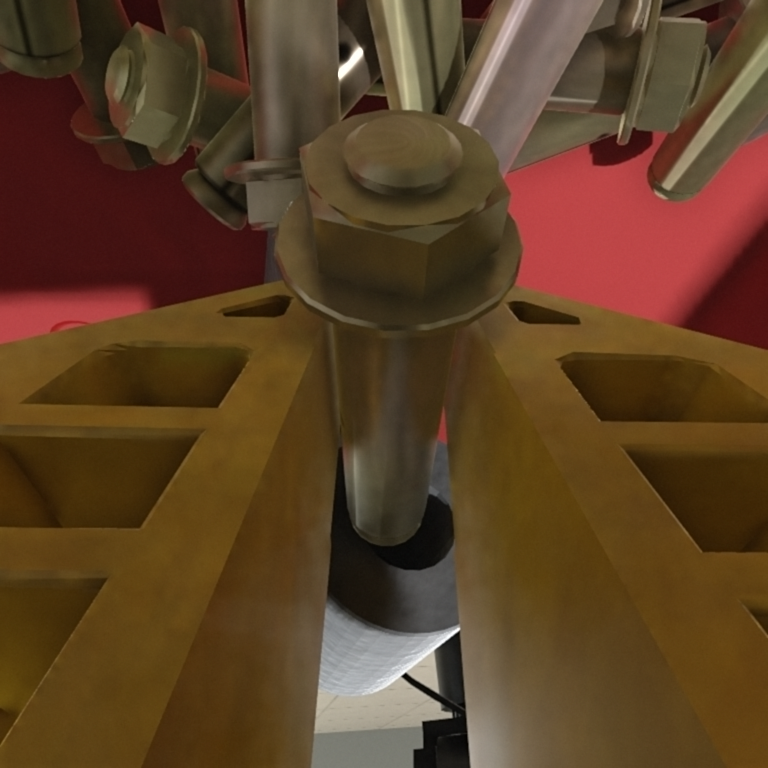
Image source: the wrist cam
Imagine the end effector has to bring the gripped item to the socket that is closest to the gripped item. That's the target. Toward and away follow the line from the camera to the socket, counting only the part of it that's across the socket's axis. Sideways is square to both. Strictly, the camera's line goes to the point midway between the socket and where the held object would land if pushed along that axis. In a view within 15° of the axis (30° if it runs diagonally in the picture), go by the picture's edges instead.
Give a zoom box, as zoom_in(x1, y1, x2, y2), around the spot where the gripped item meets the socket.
zoom_in(210, 310, 580, 680)
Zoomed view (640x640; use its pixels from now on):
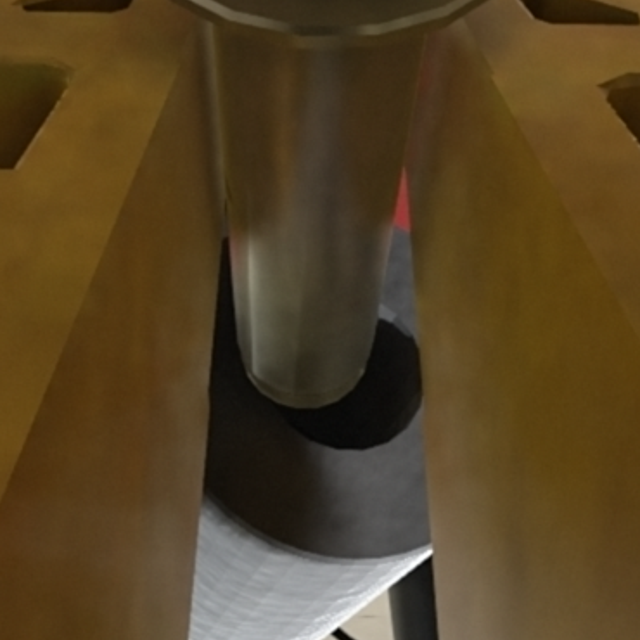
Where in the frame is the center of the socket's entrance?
[344, 366]
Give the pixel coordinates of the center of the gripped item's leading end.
[304, 349]
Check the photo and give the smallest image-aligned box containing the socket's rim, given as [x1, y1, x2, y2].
[261, 289, 425, 450]
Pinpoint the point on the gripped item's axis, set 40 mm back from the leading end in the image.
[318, 47]
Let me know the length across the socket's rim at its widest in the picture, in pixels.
171 px
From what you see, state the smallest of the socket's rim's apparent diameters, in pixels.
151 px
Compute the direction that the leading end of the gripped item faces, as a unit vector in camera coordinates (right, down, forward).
[-0.02, 0.58, 0.81]
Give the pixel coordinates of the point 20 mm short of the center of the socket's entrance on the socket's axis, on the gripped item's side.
[411, 261]
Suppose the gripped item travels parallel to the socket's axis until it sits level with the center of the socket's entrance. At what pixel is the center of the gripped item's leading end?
[296, 364]
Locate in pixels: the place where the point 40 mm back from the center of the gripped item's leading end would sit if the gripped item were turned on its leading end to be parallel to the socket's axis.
[462, 56]
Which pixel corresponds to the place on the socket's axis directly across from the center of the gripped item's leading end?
[353, 351]
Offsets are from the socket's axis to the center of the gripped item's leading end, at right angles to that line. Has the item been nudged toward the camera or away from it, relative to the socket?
Toward it
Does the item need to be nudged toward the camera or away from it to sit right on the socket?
Away from it
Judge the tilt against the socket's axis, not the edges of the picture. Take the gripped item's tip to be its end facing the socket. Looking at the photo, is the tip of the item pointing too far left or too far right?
It's pointing too far right.
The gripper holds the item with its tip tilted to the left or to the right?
The tip is tilted to the right.
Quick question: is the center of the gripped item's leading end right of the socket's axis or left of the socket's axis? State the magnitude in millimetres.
Left, 4 mm
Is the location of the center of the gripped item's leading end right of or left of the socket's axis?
Left
